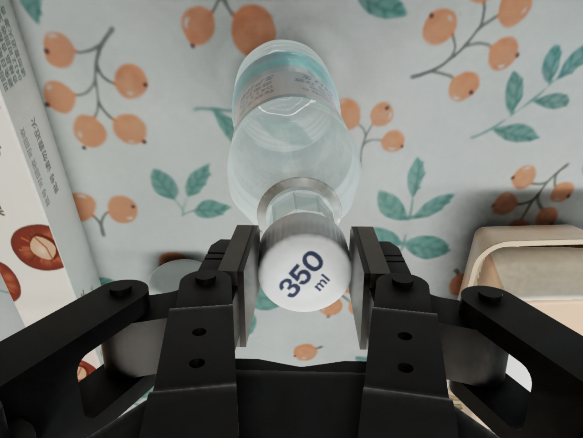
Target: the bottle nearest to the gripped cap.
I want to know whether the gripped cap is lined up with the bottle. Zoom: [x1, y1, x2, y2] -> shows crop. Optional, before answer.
[190, 150, 350, 310]
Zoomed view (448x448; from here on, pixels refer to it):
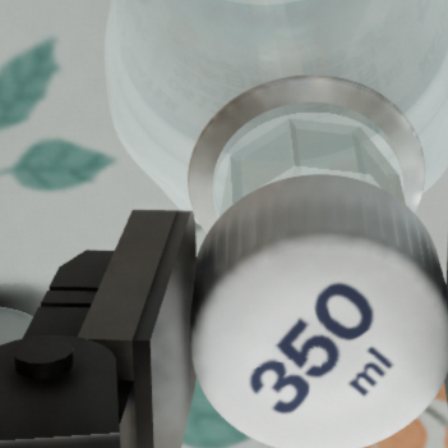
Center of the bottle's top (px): (315, 244)
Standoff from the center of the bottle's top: 11 mm
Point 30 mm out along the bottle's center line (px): (335, 407)

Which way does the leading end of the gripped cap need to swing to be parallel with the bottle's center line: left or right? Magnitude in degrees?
Left, 1 degree
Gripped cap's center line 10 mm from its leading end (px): (321, 330)
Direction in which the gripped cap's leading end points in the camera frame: [-0.03, -0.46, 0.89]
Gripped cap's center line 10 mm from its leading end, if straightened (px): (323, 338)
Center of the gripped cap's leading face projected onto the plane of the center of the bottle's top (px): (309, 228)

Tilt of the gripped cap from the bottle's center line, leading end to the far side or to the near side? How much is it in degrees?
Far side, 7 degrees

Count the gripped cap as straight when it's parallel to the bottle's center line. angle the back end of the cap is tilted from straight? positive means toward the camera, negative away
+7°
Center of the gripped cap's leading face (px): (316, 284)

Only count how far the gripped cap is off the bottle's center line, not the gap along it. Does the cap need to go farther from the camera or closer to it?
Farther from the camera, by 3 mm.
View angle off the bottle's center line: 37 degrees
